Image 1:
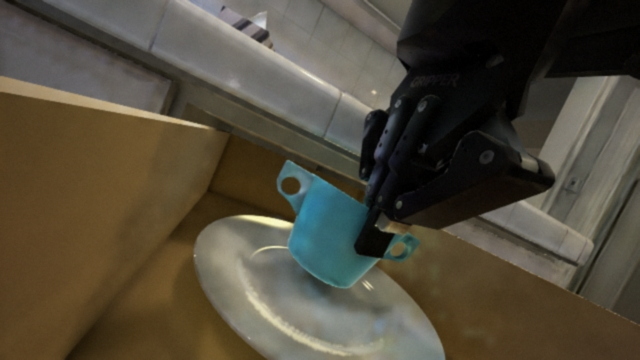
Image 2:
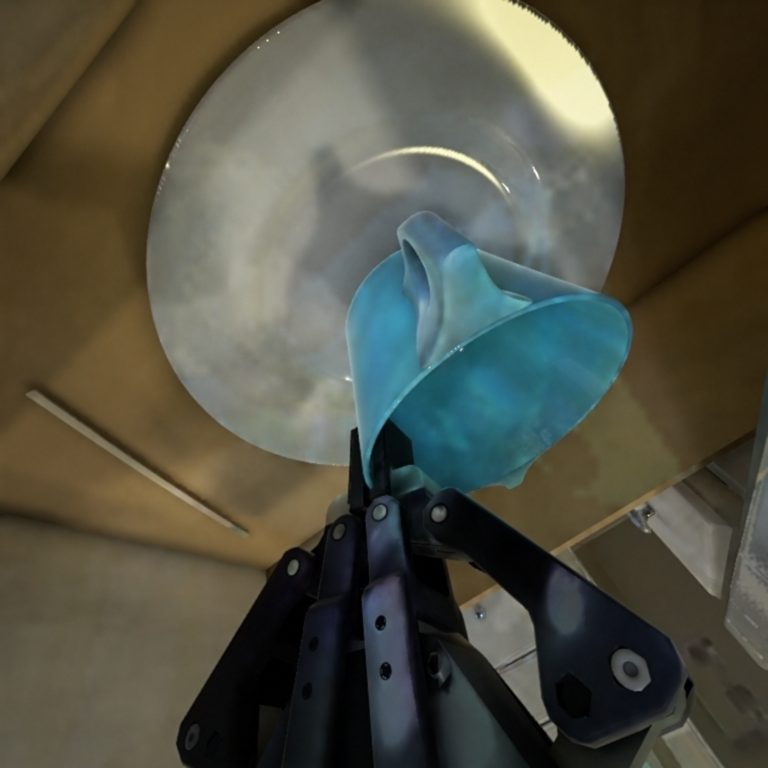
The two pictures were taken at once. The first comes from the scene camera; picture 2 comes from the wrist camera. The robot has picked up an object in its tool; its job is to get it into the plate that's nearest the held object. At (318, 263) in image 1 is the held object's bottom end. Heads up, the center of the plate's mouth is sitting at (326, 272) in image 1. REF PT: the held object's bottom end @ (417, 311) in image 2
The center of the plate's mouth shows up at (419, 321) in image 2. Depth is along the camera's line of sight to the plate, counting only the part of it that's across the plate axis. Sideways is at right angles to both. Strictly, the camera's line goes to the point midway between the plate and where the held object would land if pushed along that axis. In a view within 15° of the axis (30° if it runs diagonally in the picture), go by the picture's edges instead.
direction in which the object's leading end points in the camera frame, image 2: [-0.38, -0.68, 0.62]
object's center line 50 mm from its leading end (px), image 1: (347, 215)
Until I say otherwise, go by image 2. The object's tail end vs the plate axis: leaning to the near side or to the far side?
far side
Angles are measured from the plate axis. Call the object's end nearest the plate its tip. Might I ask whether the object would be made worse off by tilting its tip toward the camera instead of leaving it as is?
Yes
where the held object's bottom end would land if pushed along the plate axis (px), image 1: (316, 268)
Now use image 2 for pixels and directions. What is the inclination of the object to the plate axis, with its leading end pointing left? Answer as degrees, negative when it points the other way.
1
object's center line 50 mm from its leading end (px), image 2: (477, 389)
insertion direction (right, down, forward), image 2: [-0.29, -0.62, 0.73]
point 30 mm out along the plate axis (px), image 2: (445, 357)
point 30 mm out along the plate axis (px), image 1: (339, 242)
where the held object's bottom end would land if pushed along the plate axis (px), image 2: (412, 305)
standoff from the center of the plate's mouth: 5.8 mm
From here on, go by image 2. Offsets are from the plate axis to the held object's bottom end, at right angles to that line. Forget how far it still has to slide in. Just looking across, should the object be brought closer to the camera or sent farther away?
farther away
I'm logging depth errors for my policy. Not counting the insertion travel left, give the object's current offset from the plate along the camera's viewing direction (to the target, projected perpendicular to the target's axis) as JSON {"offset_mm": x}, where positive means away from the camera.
{"offset_mm": -9.7}
